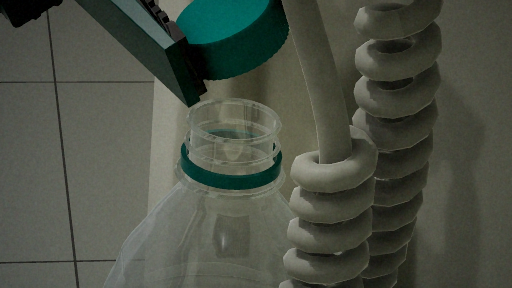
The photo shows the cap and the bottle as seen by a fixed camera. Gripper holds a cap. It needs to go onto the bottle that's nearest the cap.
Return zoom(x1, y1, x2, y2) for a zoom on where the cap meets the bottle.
zoom(110, 0, 340, 230)
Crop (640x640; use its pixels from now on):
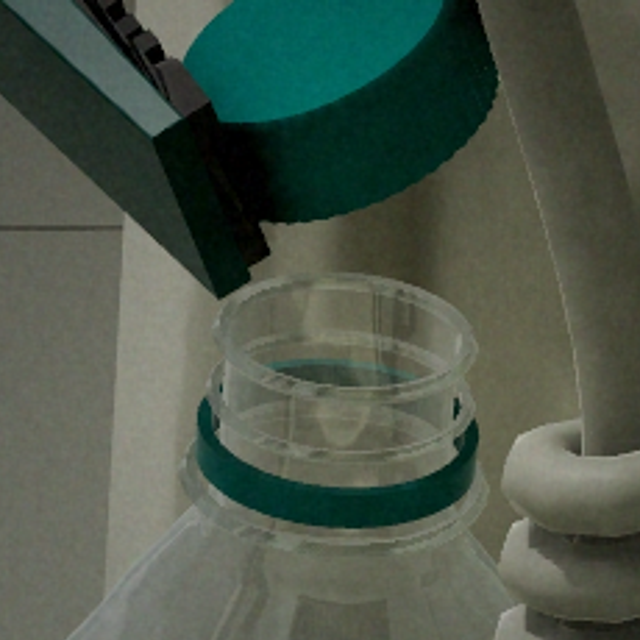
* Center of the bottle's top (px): (345, 329)
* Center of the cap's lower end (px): (354, 125)
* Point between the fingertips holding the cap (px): (371, 96)
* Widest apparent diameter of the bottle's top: 267 px
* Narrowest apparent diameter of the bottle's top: 122 px
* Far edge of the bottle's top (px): (350, 269)
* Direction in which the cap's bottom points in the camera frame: [0.37, 0.75, 0.55]
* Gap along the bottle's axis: 22 mm
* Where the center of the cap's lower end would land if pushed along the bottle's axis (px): (339, 314)
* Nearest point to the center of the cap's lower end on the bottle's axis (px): (361, 139)
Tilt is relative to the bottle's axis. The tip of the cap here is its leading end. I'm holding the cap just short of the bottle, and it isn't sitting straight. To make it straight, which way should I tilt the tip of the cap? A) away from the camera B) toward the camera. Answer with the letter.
B
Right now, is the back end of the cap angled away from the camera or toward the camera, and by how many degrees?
Toward the camera, 9.1 degrees
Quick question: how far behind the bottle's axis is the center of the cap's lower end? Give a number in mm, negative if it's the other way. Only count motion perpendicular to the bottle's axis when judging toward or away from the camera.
3
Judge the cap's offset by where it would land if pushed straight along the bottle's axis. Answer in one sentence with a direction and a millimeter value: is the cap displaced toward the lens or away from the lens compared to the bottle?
It is displaced 3 mm away from the lens.
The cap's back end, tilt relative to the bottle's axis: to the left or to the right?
Left
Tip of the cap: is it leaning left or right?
Right.
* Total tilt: 27.1°
